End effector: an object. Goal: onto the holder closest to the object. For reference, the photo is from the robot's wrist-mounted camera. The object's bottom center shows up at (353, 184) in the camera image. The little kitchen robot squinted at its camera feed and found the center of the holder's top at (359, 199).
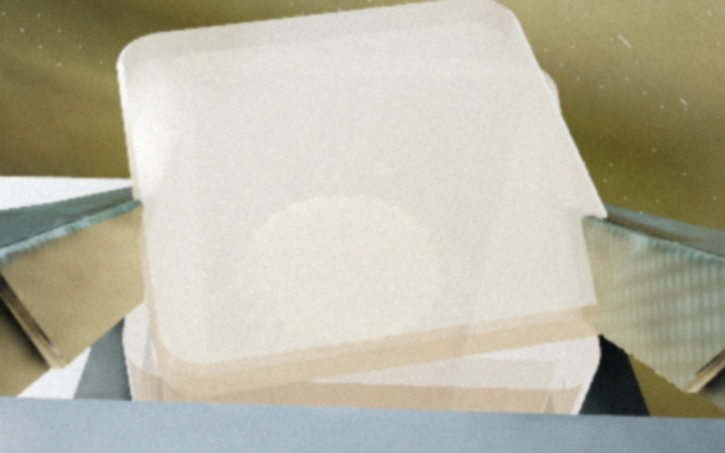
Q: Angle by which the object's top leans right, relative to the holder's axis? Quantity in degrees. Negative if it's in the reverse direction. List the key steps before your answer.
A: Bottom at (353, 184)
10 mm back along its center line: (360, 106)
If it were straight, that would be at (361, 105)
The difference has a component of 0.1 px right
At about 11.96 px/mm, that's 0.1 / 11.96 = 0.0 mm
Its top leans asin(0.0 / 10) = 0° that way
Answer: 0

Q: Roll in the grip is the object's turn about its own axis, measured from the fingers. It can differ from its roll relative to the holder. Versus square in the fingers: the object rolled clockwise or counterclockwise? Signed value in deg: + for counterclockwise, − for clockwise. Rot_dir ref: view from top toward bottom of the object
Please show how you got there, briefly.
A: Across its bottom, its midline runs from (134, 213) to (563, 156)
Square in the fingers, that would run from (134, 176) to (574, 192)
So it's rolled about 12° counterclockwise
Answer: 12

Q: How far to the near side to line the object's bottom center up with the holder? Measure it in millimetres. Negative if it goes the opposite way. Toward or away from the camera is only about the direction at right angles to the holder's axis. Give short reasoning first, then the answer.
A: Bottom at (353, 184), holder at (359, 199)
Gap along the axis ≈ 1.8 mm
Pushed straight on, it lands at (352, 196)
Its miss has a component of 2.2 px to the far side
Scale that way ≈ 8.27 px/mm
Offset = 2.2 / 8.27 = 0.3 mm
Answer: 0.3

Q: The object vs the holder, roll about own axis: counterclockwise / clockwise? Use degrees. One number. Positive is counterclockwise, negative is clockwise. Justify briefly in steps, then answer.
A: Across its bottom, its midline runs from (134, 213) to (563, 156)
Matched to the holder, that would run from (134, 176) to (574, 191)
So it's rolled about 12° counterclockwise
Answer: 12

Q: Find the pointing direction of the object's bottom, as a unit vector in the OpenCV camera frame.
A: [-0.01, 0.64, 0.77]

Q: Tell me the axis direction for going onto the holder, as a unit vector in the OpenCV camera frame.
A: [-0.01, 0.65, 0.76]

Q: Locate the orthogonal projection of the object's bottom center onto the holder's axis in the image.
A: (360, 187)
